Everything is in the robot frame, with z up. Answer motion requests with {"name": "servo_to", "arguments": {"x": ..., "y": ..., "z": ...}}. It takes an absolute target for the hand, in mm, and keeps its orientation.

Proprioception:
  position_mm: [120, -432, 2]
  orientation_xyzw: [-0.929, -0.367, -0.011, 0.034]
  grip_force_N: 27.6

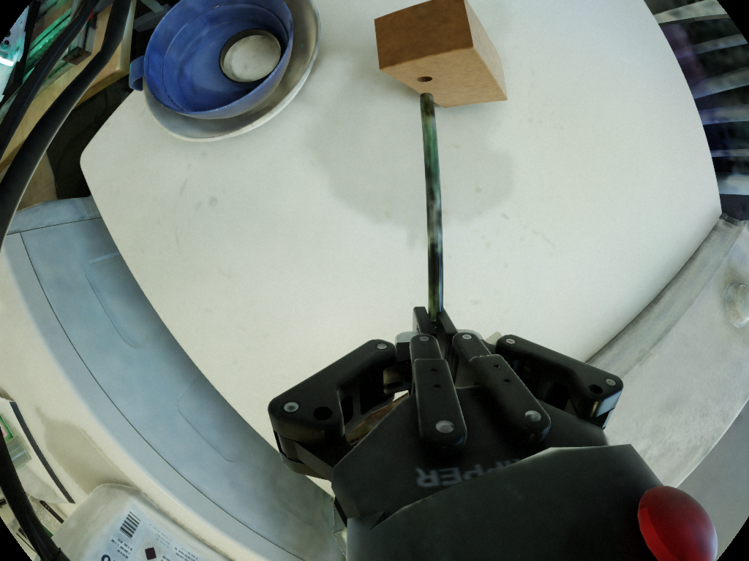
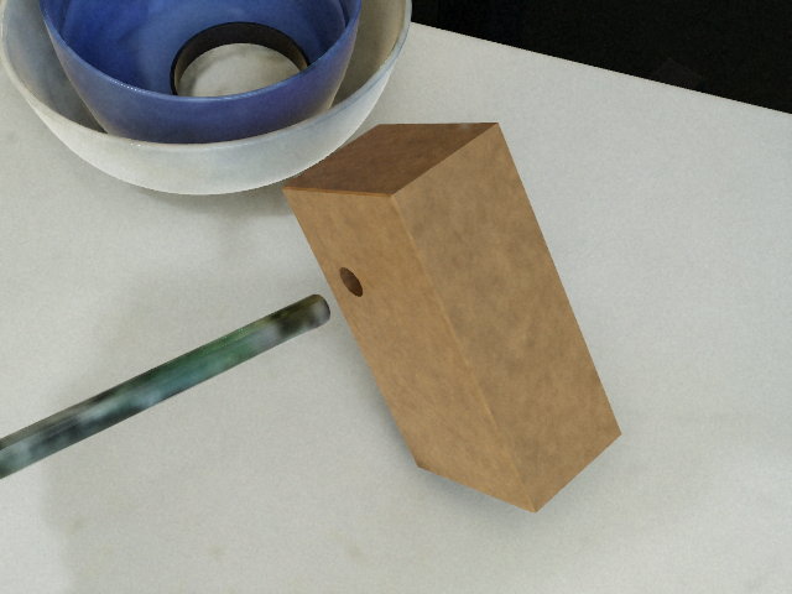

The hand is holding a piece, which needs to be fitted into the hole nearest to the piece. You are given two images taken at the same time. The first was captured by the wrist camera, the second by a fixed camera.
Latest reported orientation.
[-0.929, -0.367, -0.011, 0.034]
